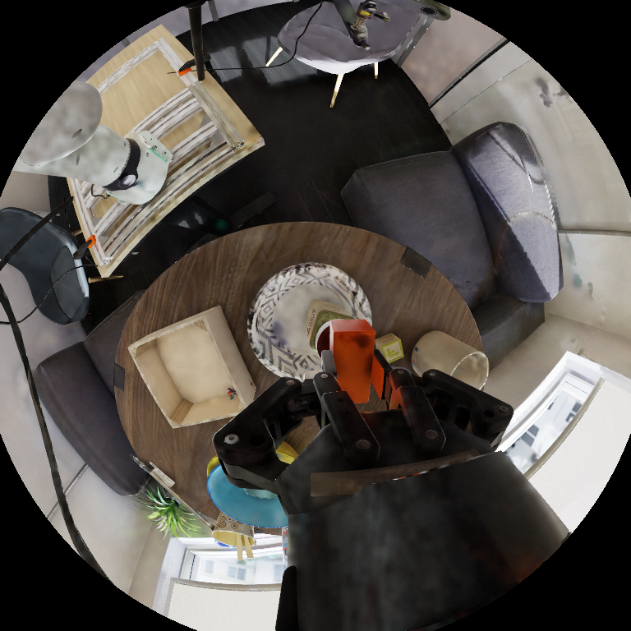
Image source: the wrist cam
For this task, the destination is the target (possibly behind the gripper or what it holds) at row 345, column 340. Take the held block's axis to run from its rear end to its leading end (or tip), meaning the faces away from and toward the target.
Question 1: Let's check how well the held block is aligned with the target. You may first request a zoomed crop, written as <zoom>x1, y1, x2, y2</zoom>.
<zoom>280, 310, 380, 410</zoom>
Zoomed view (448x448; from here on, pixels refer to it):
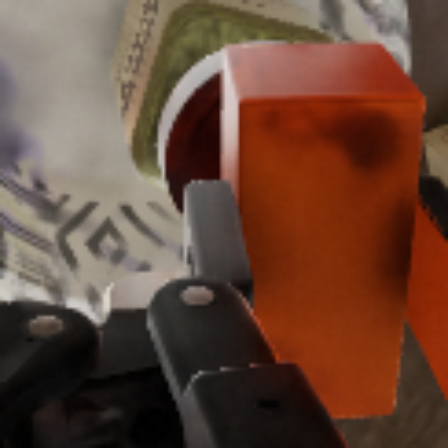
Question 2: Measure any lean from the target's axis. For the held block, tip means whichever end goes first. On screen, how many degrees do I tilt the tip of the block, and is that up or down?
3°, down
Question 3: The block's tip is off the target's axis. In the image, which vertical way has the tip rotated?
Up
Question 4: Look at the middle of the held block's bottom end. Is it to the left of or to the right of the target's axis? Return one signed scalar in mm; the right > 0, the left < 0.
+1
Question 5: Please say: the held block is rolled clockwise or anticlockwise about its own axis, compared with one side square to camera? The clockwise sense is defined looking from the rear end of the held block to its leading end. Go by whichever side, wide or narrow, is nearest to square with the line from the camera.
Clockwise
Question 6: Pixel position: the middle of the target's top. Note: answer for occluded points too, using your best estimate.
[271, 158]
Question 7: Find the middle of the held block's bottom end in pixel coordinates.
[298, 196]
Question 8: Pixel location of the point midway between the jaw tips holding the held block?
[312, 226]
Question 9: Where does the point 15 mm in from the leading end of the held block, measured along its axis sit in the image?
[311, 233]
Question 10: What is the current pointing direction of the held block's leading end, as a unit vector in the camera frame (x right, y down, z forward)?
[-0.02, -0.27, 0.96]
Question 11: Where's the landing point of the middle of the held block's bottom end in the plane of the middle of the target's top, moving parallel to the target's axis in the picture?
[274, 158]
